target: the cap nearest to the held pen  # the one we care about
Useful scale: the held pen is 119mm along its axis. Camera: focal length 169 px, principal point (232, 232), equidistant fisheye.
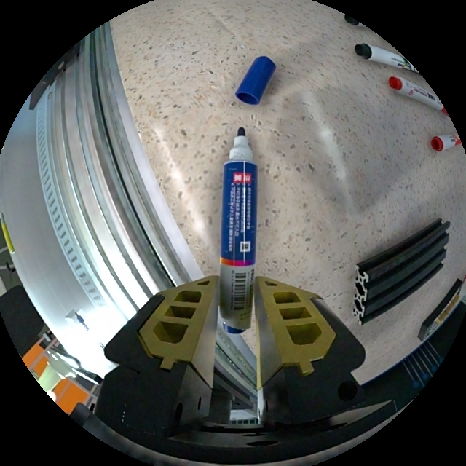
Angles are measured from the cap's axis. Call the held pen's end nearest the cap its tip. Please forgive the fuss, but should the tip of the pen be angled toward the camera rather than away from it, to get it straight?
Yes

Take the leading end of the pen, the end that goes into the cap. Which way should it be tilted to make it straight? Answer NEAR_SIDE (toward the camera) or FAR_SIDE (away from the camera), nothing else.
NEAR_SIDE

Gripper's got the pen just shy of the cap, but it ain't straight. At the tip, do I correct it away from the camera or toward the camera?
Toward

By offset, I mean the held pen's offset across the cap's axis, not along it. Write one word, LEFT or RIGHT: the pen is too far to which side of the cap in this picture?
RIGHT

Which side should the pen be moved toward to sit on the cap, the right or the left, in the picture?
left

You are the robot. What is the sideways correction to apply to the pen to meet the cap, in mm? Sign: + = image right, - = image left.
-4.2 mm

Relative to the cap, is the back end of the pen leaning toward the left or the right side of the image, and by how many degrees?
Toward the right side, 19 degrees
